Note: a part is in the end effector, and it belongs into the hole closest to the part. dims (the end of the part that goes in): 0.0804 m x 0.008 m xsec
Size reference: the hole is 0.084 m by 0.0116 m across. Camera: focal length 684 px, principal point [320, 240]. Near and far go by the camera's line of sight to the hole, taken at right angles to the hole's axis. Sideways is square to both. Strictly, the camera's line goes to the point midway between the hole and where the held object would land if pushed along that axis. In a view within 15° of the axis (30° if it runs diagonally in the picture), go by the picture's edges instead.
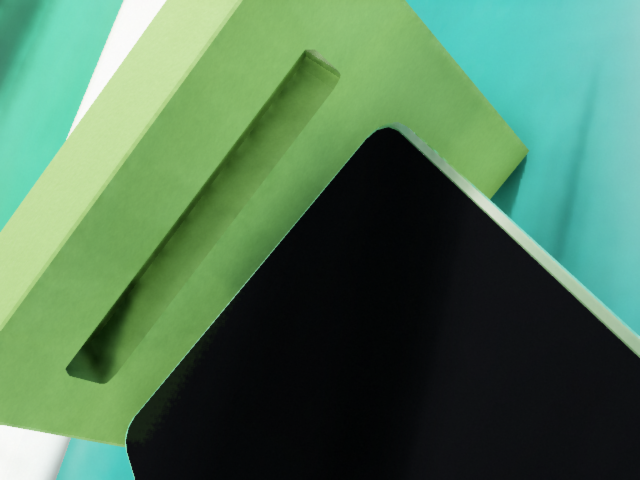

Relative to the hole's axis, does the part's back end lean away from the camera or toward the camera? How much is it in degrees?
away, 1°
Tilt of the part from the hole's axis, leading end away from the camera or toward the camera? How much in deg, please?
toward, 1°
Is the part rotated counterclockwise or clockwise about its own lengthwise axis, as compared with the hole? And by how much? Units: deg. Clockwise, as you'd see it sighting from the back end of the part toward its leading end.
counterclockwise, 4°
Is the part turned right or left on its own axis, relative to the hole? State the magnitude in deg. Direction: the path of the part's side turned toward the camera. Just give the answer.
left, 4°
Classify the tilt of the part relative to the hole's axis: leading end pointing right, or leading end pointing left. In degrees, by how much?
right, 6°
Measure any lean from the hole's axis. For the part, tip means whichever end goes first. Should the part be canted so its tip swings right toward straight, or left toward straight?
Left
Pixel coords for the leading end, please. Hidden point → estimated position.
[254, 288]
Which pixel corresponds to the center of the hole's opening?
[202, 225]
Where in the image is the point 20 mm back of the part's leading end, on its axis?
[299, 366]
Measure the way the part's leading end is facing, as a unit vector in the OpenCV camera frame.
[-0.44, -0.59, 0.68]
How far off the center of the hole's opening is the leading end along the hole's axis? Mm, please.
23 mm
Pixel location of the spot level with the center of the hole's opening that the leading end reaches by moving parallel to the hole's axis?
[204, 227]
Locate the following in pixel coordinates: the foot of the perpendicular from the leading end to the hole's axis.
[251, 287]
